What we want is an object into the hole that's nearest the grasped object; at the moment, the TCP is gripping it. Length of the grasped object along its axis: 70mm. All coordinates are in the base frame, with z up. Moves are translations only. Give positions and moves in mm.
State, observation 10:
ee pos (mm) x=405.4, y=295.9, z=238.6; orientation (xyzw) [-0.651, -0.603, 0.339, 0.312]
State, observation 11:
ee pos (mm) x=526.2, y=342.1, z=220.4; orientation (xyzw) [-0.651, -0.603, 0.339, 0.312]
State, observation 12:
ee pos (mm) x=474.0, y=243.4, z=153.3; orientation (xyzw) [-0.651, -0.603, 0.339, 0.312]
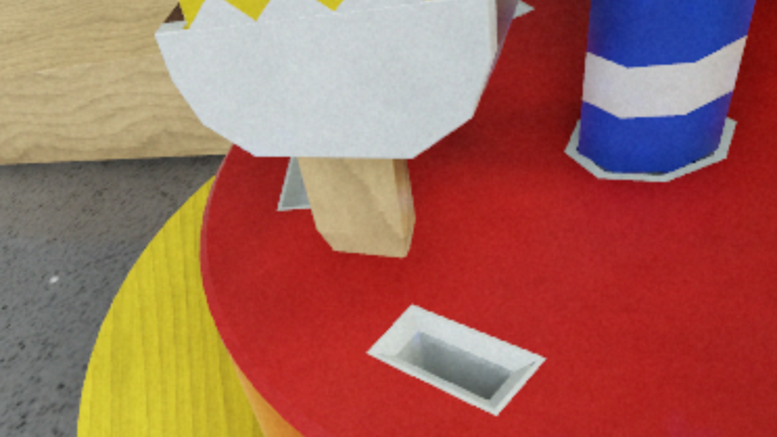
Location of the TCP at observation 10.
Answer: x=405.4, y=295.9, z=238.6
